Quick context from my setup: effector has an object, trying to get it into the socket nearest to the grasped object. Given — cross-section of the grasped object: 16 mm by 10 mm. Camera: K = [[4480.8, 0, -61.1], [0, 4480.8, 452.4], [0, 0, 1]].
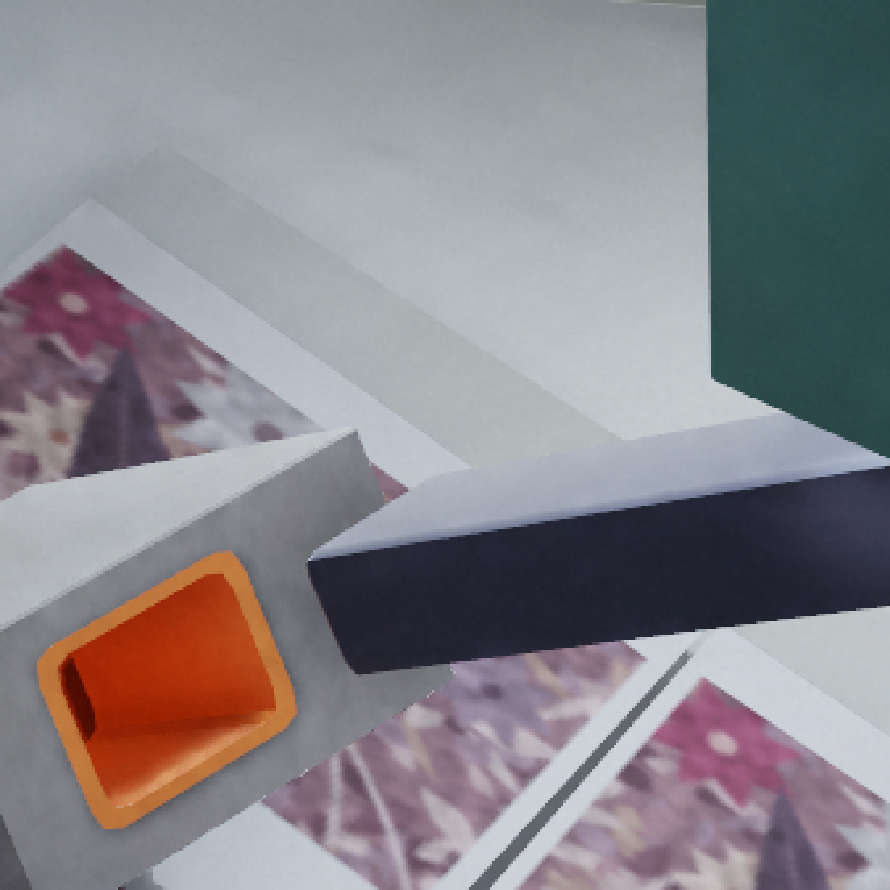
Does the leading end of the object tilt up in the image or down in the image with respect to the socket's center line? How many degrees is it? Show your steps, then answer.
Leading end at (393, 574)
30 mm back along its center line: (686, 529)
If it were straight, that would be at (683, 533)
The difference has a component of 3.5 px up in the image
At about 14.76 px/mm, that's 3.5 / 14.76 = 0.2 mm
Its rear end leans asin(0.2 / 30) = 0° that way
So: 0°

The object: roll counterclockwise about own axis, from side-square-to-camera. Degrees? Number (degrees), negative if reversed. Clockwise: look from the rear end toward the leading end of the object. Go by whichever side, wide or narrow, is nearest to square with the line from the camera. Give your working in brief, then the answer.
Across its leading end, its midline runs from (367, 513) to (419, 636)
Square to the camera, that would run from (382, 507) to (404, 642)
So it's rolled about 18° counterclockwise
So: 18

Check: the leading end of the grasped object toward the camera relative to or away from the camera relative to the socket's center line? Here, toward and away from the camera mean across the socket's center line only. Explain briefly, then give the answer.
Leading end at (393, 574), socket at (169, 688)
Gap along the axis ≈ 16.1 mm
Pushed straight in, it lands at (254, 594)
Its miss has a component of 96.9 px away from the camera
Scale that way ≈ 10.32 px/mm
Offset = 96.9 / 10.32 = 9.4 mm
So: away

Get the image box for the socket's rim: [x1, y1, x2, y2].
[51, 564, 283, 815]

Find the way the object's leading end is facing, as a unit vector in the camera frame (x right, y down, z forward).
[-0.58, 0.13, 0.80]

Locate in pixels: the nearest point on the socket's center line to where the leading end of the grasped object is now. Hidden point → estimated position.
(307, 672)
